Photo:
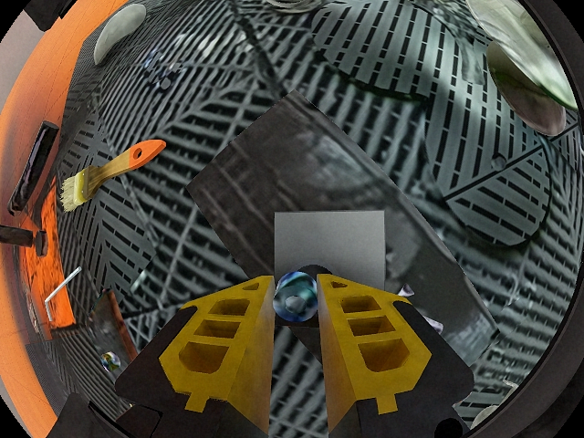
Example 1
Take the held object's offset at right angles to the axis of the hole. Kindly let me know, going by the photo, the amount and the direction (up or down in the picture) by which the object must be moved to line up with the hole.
Down, 2 mm
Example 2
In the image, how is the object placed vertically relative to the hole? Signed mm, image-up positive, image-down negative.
+2 mm
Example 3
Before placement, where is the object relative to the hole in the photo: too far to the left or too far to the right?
It's too far to the left.
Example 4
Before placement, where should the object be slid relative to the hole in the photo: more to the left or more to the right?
It should be slid more to the right.
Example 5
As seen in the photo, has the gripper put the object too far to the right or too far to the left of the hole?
It has put it too far to the left.
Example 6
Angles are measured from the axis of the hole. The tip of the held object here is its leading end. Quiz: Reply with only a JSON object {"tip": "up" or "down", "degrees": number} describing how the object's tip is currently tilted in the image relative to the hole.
{"tip": "up", "degrees": 19}
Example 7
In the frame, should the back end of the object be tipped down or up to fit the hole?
up
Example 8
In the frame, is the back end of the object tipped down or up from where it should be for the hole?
down
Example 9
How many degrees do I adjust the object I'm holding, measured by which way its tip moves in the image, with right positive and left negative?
5°
